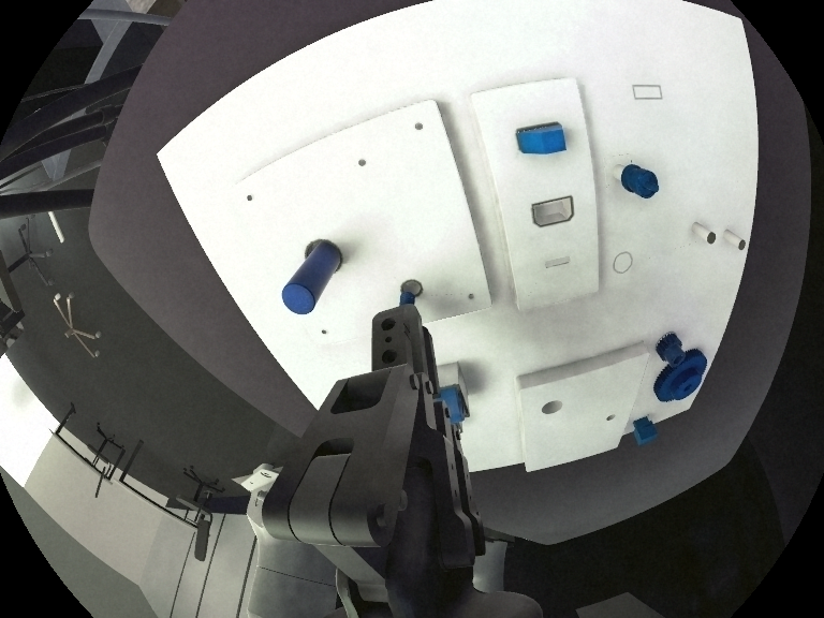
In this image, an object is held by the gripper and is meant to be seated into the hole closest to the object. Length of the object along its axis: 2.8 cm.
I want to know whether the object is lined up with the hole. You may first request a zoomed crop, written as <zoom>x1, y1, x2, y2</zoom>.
<zoom>350, 250, 460, 360</zoom>
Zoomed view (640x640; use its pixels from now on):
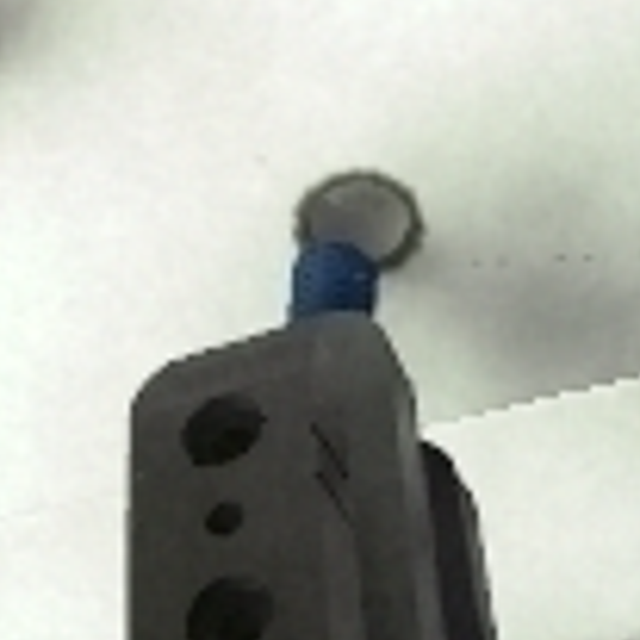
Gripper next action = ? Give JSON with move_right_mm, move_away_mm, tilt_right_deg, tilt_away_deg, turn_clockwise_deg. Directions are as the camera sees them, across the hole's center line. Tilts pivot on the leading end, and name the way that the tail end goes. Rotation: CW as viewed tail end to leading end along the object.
{"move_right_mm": 1.7, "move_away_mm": -3.2, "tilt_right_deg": -1, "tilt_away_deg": -15, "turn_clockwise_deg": 0}
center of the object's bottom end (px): (335,267)
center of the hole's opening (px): (358,227)
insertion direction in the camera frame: [0.05, -0.58, 0.82]
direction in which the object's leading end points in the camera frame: [0.06, -0.77, 0.64]
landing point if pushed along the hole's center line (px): (337,254)
